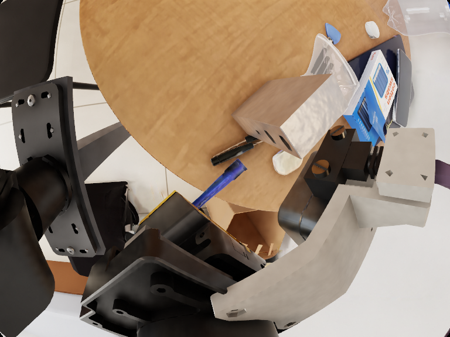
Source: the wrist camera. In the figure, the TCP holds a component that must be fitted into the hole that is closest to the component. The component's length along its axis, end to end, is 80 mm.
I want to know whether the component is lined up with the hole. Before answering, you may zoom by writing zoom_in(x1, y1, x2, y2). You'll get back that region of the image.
zoom_in(190, 100, 300, 210)
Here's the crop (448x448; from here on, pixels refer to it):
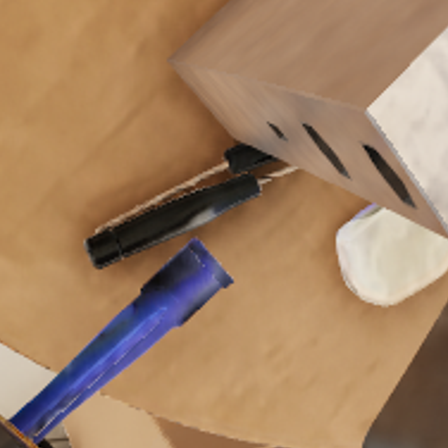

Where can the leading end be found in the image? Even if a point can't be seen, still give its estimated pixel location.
(215, 258)

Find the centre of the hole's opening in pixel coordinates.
(327, 151)

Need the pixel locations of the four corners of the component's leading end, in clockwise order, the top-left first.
(194, 235), (199, 240), (235, 281), (229, 276)

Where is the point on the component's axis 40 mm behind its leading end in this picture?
(56, 403)

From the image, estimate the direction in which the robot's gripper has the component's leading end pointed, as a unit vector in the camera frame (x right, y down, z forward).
[0.74, -0.68, -0.03]

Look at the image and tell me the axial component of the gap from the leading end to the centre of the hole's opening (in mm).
27 mm

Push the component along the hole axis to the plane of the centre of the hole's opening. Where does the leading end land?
(319, 155)

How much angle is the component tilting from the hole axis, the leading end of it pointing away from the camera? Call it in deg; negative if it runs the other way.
+1

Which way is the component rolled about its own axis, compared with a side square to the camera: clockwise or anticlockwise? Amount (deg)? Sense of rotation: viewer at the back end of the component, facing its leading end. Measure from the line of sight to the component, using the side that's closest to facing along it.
clockwise, 28°

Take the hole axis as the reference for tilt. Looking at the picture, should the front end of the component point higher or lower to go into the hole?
higher

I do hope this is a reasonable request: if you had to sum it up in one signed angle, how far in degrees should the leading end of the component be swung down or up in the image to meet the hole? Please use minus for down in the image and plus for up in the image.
+2°

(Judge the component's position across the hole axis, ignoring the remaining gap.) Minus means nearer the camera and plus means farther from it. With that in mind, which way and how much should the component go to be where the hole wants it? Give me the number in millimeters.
-7 mm

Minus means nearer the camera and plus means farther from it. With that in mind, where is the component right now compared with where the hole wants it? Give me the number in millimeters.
+7 mm
